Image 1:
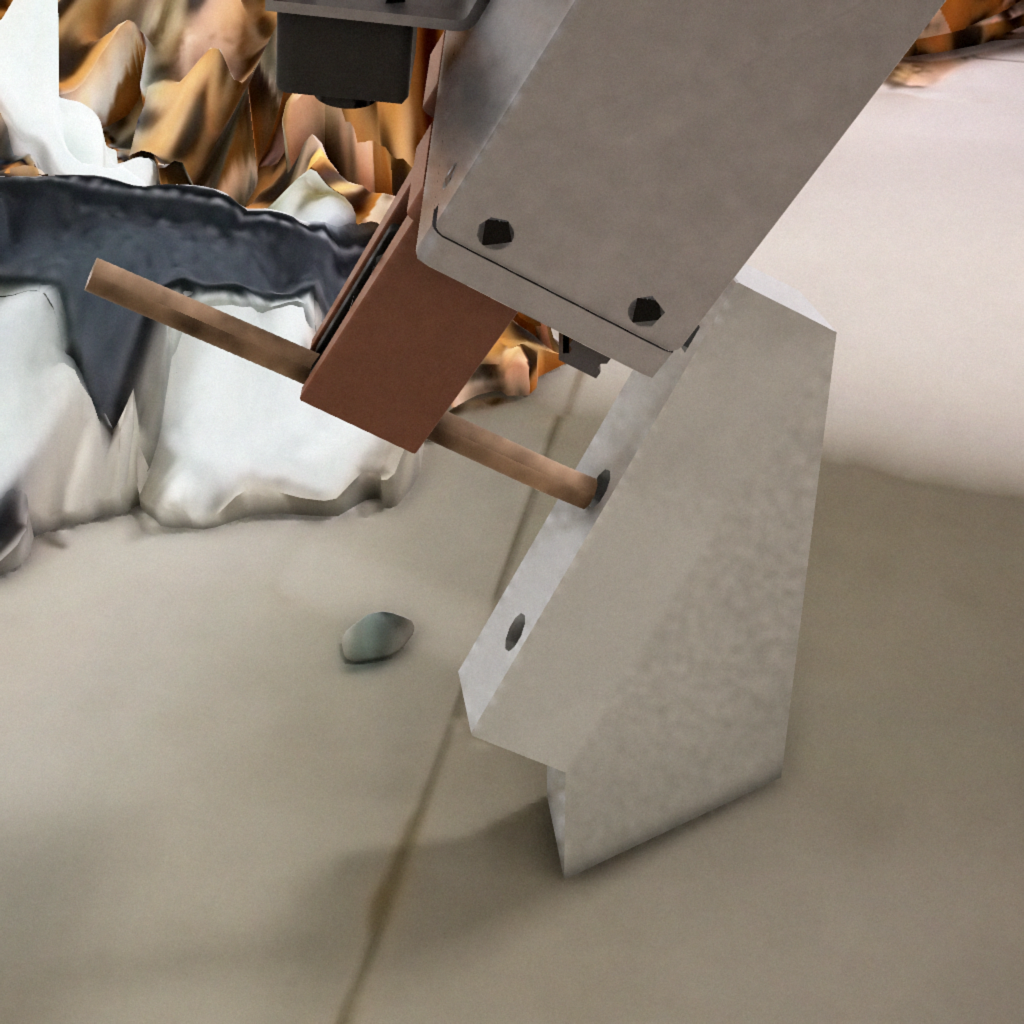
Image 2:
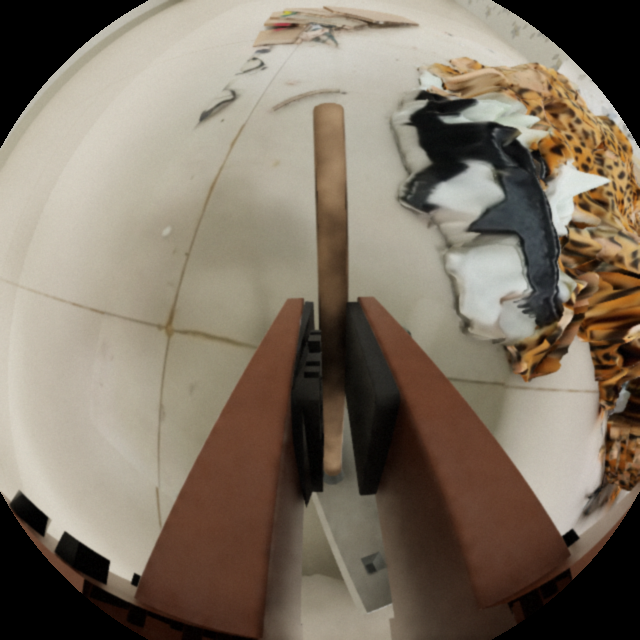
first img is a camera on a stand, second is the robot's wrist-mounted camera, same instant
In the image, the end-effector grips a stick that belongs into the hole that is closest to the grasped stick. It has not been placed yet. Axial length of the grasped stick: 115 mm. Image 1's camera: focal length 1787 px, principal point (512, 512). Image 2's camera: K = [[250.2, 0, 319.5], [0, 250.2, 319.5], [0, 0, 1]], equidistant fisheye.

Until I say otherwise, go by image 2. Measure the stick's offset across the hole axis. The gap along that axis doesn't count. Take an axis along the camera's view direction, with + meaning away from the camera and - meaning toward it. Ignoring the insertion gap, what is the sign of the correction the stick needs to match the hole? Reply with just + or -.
-
